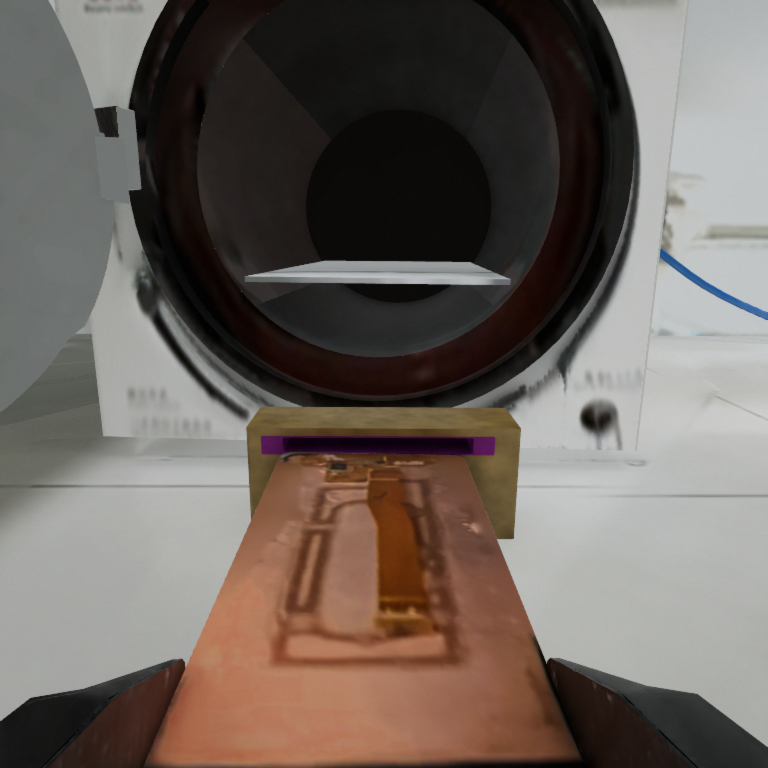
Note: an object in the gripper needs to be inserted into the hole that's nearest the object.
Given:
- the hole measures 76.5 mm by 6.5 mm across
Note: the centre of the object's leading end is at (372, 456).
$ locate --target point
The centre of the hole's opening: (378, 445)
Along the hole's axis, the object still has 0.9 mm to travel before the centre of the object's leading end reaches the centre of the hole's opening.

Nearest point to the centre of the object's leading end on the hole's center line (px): (378, 446)
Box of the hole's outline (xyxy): [282, 437, 473, 453]

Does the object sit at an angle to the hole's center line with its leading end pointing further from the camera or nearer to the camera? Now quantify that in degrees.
0°

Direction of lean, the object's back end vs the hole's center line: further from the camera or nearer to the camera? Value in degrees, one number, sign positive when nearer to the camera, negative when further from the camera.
0

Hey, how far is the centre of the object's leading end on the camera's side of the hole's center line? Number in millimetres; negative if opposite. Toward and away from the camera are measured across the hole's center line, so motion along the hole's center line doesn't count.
-4.4

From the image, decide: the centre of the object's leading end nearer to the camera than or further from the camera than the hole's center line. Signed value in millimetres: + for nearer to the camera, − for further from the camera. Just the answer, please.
-4.4

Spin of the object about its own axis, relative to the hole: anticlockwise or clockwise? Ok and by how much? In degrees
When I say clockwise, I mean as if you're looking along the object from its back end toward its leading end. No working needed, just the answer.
1° clockwise

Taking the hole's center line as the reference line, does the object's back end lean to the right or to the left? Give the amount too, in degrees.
0°
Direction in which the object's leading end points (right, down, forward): [-0.01, -0.24, 0.97]
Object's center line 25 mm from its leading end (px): (372, 481)
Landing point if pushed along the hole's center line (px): (372, 455)
